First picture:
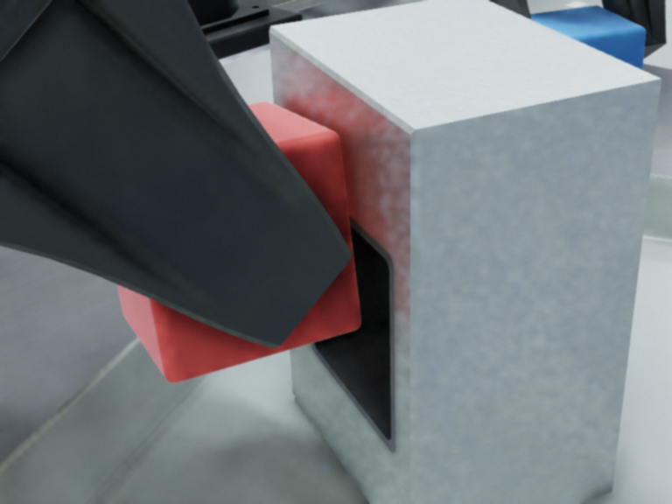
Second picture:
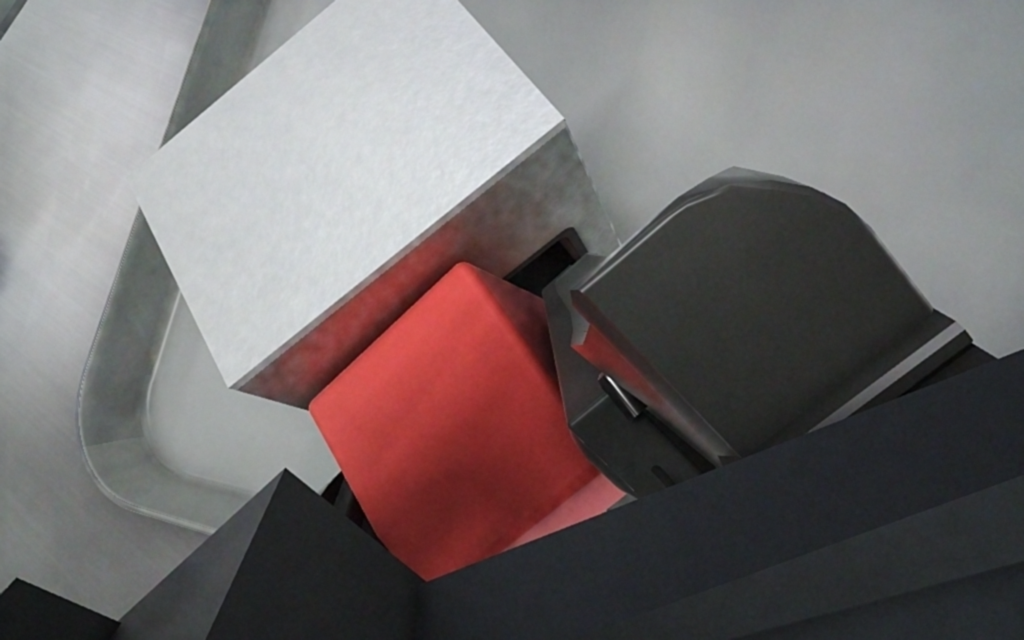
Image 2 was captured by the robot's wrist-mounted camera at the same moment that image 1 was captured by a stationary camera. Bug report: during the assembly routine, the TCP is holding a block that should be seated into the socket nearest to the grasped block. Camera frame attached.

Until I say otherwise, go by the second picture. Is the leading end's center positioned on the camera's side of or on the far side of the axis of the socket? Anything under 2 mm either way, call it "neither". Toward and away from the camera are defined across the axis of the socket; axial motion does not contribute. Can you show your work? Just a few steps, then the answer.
The second picture: leading end at (440, 347), socket at (515, 329)
The first picture: leading end at (315, 209), socket at (347, 309)
Let g be the gap along the axis, d the offset away from the second picture's camera, and s the offset to the right in the second picture
s ≈ -13.6 mm
In the second picture it looks -5.2 mm out along the axis: 0.92 g + 0.39 d + 0.02 s = -5.2
In the first picture it looks -20.0 mm across the axis (down is positive): 0.74 d + 0.67 s = -20.0
Solving: g = 0.9 mm, d = -14.7 mm
Answer: Camera's side

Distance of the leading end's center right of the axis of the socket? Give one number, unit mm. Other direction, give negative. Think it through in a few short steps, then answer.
Leading end at (440, 347), socket at (515, 329)
Gap along the axis ≈ 0.9 mm
Pushed straight in, it lands at (437, 344)
Its miss has a component of 72.7 px left
Scale that way ≈ 5.34 px/mm
Offset = 72.7 / 5.34 = 13.6 mm
Answer: -13.6

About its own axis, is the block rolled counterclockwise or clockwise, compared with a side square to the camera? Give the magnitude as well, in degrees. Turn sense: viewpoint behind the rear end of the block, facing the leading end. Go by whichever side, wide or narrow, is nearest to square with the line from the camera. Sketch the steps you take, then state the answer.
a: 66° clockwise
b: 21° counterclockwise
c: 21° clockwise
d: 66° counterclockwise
Across its leading end, its midline runs from (371, 410) to (513, 281)
Square to the camera, that would run from (354, 404) to (523, 292)
So it's rolled about 21° counterclockwise
Answer: b

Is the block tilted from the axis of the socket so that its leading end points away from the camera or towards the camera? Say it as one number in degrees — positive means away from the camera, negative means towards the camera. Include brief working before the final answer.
If it were straight, the block would be seen about 65° from end-on
It's seen about 66° from end-on
Its rear end leans 66 - 65 = 1° away from the camera, so its leading end points towards the camera
Answer: -1

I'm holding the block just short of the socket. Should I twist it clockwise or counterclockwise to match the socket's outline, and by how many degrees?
Clockwise, 9 degrees.

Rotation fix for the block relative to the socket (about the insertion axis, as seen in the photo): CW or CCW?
CW
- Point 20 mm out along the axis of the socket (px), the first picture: (248, 335)
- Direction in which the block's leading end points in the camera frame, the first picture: [0.91, -0.24, 0.33]
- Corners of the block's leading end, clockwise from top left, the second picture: (300, 405), (460, 255), (553, 300), (425, 414)
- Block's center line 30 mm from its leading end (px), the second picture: (534, 489)
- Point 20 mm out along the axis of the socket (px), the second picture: (573, 409)
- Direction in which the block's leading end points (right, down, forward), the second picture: [-0.54, -0.74, 0.39]
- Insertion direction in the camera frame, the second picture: [-0.54, -0.74, 0.40]
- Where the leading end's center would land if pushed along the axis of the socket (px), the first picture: (319, 208)
